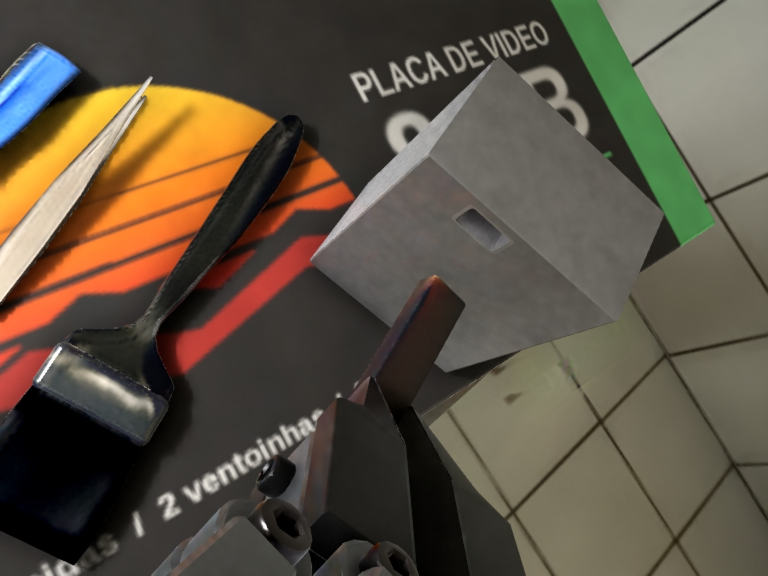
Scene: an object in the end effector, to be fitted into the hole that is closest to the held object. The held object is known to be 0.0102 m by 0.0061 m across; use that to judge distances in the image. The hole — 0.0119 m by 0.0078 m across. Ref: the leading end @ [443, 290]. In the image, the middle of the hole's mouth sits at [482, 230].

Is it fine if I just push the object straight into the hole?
No. Roll the object 9 degrees counterclockwise, as seen from its back end. Then push it straight in.

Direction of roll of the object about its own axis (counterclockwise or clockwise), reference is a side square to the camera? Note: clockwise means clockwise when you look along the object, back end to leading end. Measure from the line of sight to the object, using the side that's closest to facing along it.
clockwise

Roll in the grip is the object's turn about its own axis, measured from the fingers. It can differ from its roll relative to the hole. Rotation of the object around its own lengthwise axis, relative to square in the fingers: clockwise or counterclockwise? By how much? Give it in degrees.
clockwise, 8 degrees

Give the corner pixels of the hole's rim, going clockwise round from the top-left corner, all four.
[454, 219], [472, 207], [511, 241], [491, 252]

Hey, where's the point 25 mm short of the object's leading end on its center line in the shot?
[389, 385]

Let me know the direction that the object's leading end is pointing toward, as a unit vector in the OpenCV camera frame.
[0.47, -0.75, 0.47]

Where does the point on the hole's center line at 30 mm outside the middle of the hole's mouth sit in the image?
[421, 330]

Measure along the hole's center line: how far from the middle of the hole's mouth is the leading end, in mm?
18.8 mm

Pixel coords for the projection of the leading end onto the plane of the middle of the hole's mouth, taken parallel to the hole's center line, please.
[480, 230]

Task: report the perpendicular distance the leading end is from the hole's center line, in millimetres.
0.4 mm

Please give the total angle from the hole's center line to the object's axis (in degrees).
1 degree
